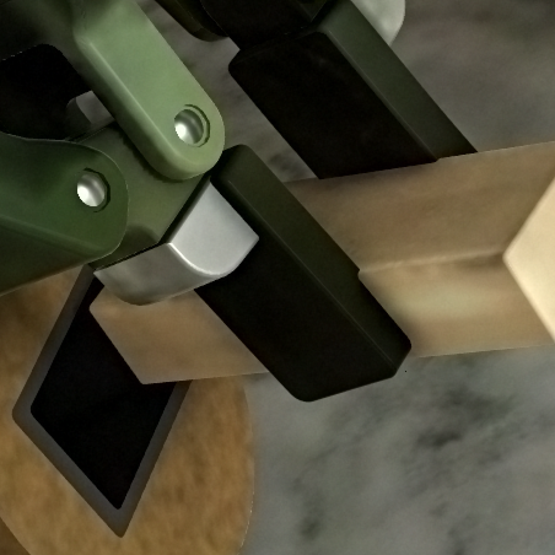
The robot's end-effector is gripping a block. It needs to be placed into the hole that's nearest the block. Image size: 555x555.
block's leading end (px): (155, 291)
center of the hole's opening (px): (106, 391)
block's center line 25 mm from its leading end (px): (281, 275)
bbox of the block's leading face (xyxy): [85, 196, 223, 386]
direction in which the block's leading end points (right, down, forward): [-0.72, 0.08, 0.69]
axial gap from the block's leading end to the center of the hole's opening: 6 mm
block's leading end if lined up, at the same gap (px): (136, 379)
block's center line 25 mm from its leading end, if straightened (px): (289, 234)
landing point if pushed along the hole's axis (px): (126, 303)
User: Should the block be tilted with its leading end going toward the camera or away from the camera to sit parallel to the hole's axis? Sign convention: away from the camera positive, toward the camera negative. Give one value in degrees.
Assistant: -10.4
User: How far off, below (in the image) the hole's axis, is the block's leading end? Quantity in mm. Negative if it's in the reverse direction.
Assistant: -11
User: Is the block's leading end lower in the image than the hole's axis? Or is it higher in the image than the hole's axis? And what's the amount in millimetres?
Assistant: 11 mm higher
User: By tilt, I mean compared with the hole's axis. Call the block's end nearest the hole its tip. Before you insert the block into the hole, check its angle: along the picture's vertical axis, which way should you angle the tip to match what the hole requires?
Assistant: Down
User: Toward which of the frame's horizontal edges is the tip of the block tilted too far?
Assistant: Toward the top edge
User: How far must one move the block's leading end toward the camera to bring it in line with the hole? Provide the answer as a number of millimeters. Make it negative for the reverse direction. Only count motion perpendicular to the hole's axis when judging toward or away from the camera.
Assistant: 12
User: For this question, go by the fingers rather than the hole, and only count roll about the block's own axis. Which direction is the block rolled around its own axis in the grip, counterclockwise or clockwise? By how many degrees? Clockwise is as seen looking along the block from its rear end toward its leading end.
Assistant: 1.8 degrees clockwise
